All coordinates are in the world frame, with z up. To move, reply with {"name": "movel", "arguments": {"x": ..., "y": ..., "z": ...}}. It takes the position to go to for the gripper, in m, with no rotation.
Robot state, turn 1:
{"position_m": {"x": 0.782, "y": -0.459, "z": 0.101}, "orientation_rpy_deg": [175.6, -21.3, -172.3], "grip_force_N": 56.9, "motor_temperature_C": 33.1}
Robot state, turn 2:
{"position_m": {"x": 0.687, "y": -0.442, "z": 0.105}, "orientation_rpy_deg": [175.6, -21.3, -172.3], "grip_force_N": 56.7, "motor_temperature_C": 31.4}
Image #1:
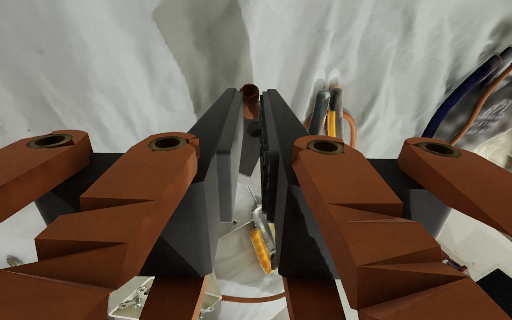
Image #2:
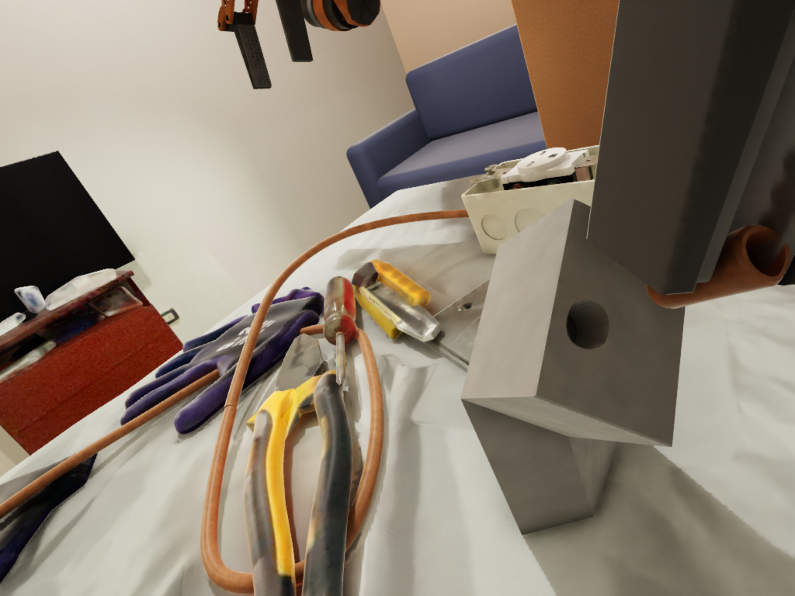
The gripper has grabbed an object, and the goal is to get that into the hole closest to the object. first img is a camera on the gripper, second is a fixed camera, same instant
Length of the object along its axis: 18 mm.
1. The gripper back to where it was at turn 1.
{"name": "movel", "arguments": {"x": 0.782, "y": -0.459, "z": 0.101}}
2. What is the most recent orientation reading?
[175.6, -21.3, -172.3]
